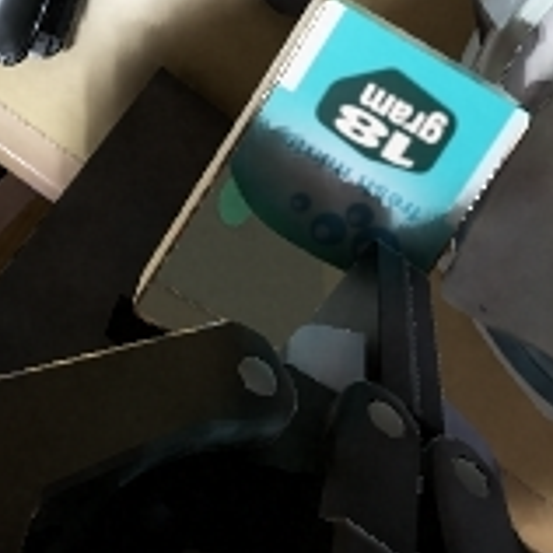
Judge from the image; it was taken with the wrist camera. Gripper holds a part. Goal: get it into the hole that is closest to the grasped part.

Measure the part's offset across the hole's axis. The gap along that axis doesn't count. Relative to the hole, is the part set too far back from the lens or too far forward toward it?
Too far forward toward the lens, 3 mm.
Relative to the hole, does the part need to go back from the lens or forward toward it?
Back from the lens, 3 mm.
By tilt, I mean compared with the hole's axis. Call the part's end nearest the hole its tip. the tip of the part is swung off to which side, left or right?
right
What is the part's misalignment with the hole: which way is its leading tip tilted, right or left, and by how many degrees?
Right, 7.2 degrees
